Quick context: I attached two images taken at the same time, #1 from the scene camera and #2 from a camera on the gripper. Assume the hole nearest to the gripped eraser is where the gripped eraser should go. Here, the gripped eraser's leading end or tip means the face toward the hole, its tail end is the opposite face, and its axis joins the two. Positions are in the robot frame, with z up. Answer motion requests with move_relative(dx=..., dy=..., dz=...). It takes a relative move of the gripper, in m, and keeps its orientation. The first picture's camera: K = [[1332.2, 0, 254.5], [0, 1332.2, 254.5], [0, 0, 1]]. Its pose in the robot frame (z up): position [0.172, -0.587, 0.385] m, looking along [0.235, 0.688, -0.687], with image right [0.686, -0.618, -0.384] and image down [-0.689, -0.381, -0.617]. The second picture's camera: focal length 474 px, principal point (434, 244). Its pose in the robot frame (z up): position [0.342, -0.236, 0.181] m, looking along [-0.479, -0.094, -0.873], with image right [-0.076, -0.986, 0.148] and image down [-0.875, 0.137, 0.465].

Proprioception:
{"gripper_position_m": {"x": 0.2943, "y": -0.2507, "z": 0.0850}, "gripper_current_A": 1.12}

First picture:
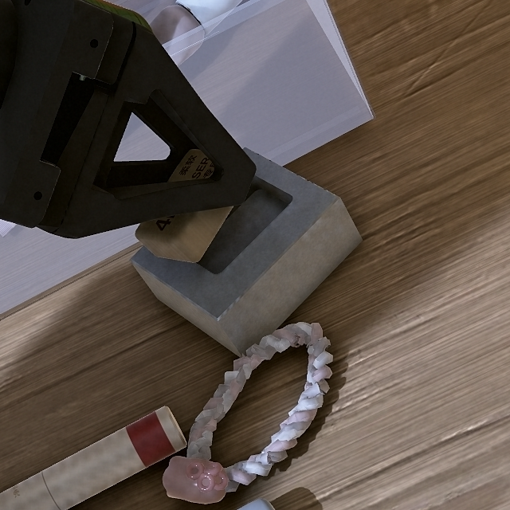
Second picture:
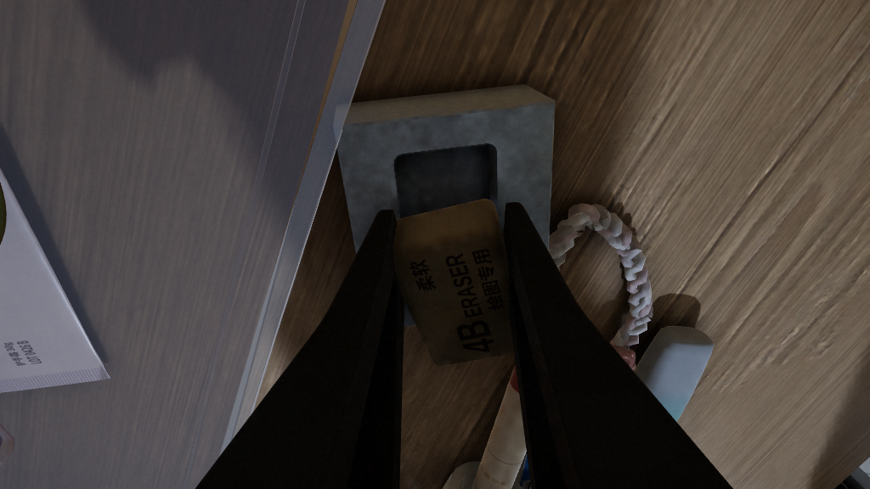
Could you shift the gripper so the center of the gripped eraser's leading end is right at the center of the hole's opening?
move_relative(dx=0.0078, dy=0.0000, dz=-0.0120)
